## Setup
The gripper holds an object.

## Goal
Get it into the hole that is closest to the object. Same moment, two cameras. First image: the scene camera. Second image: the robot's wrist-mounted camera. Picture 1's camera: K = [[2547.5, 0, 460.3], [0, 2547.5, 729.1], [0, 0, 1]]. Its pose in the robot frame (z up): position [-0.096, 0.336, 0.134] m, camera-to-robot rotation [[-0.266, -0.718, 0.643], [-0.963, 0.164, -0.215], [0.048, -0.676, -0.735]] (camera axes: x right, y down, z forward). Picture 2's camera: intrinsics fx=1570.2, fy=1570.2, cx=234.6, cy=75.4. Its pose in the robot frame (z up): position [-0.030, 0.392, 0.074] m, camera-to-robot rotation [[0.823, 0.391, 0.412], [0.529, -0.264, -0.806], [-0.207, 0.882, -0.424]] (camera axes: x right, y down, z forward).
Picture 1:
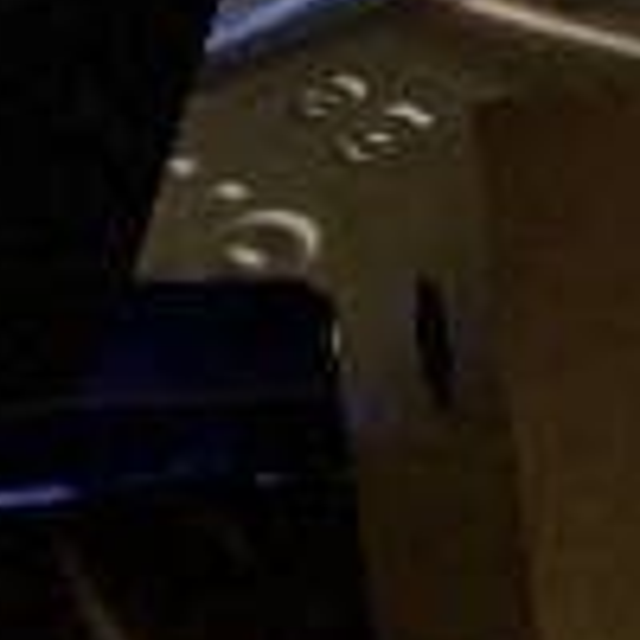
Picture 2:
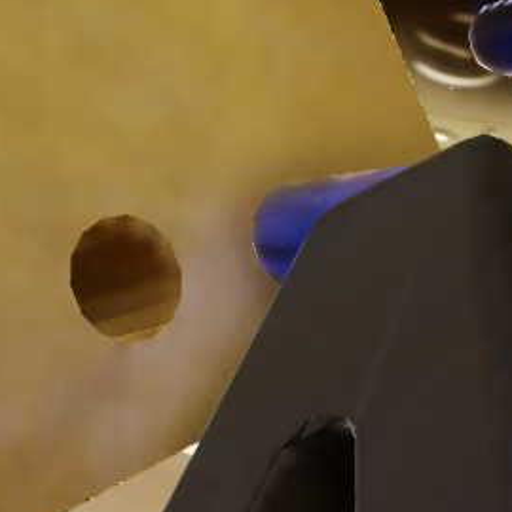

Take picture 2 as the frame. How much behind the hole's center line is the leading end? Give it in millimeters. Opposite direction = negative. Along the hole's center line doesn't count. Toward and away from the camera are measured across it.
9.9
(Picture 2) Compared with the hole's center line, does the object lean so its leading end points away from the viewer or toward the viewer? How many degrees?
6 deg away
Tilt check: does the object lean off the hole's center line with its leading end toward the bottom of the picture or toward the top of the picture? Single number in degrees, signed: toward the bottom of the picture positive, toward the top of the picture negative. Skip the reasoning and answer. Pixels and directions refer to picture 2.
-7
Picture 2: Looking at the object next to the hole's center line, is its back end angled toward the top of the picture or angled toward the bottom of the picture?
down
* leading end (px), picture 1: (331, 337)
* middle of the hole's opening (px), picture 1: (434, 345)
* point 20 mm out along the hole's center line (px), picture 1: (75, 394)
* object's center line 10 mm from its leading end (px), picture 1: (164, 340)
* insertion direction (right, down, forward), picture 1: [0.96, -0.16, 0.21]
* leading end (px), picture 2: (283, 235)
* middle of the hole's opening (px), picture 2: (127, 277)
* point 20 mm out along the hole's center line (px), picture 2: (304, 217)
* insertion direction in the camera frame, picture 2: [-0.53, 0.26, 0.81]
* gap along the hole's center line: 3.8 mm
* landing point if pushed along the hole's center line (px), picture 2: (252, 245)
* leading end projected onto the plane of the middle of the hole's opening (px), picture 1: (393, 328)
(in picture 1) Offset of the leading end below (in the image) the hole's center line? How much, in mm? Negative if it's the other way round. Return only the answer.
-1.3
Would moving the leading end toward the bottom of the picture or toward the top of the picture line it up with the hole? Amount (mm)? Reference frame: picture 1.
1.3 mm down
